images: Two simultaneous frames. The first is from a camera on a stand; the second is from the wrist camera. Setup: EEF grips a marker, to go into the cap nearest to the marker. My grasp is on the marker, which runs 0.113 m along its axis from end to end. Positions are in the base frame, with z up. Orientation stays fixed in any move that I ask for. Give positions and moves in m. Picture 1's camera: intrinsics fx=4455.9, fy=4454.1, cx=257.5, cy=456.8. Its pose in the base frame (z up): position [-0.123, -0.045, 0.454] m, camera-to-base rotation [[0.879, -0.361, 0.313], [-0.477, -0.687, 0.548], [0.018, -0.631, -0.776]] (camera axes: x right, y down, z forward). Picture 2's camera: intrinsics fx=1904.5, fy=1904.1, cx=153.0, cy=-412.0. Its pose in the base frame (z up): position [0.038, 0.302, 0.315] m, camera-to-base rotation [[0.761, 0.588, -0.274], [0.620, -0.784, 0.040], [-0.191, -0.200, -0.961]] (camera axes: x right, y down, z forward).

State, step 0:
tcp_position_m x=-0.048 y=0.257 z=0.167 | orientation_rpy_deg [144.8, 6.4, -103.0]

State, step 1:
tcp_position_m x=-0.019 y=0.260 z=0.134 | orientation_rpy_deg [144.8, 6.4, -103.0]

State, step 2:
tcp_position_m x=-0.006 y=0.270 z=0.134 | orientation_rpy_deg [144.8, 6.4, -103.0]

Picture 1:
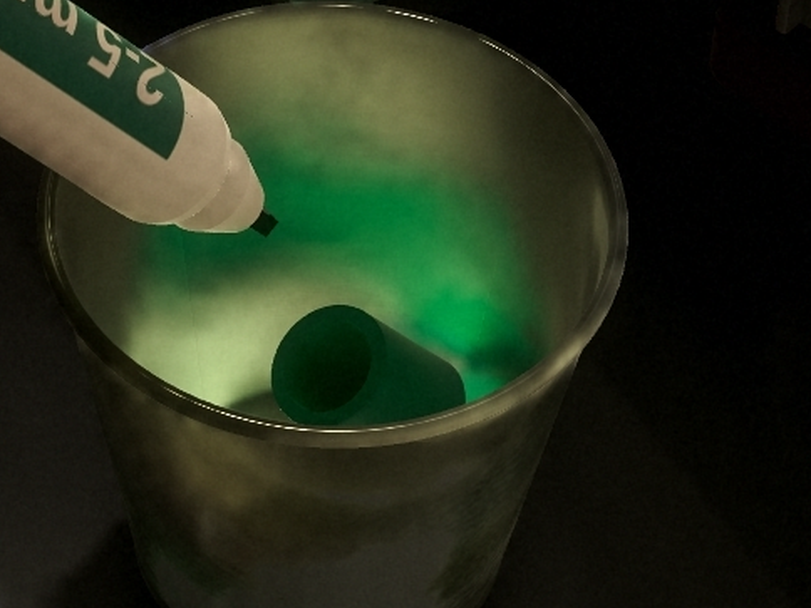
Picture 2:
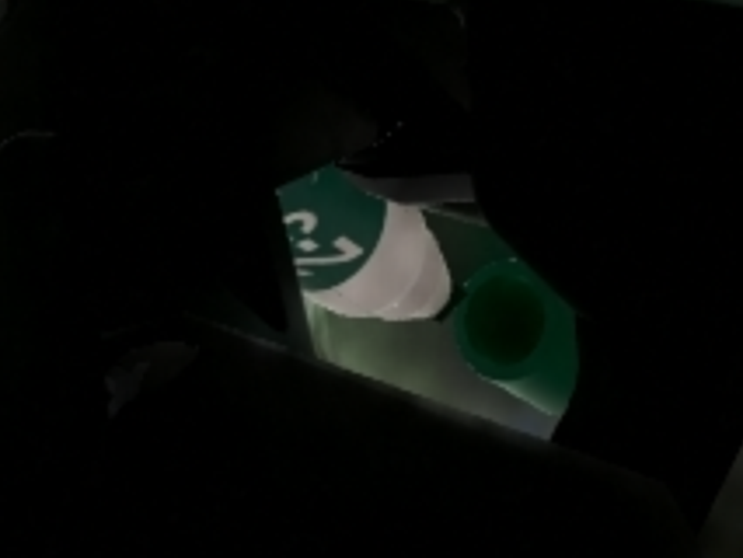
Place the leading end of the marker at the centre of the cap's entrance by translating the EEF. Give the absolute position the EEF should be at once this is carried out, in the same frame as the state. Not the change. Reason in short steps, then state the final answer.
Now at x=-0.006 y=0.270 z=0.134
Move by x=0.008 y=-0.002 z=-0.029
x: -0.006 + 0.008 = 0.002
y: 0.270 - 0.002 = 0.268
z: 0.134 - 0.029 = 0.105
So: x=0.002 y=0.268 z=0.105
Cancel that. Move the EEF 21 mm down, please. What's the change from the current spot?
x=0.000 y=0.000 z=-0.021
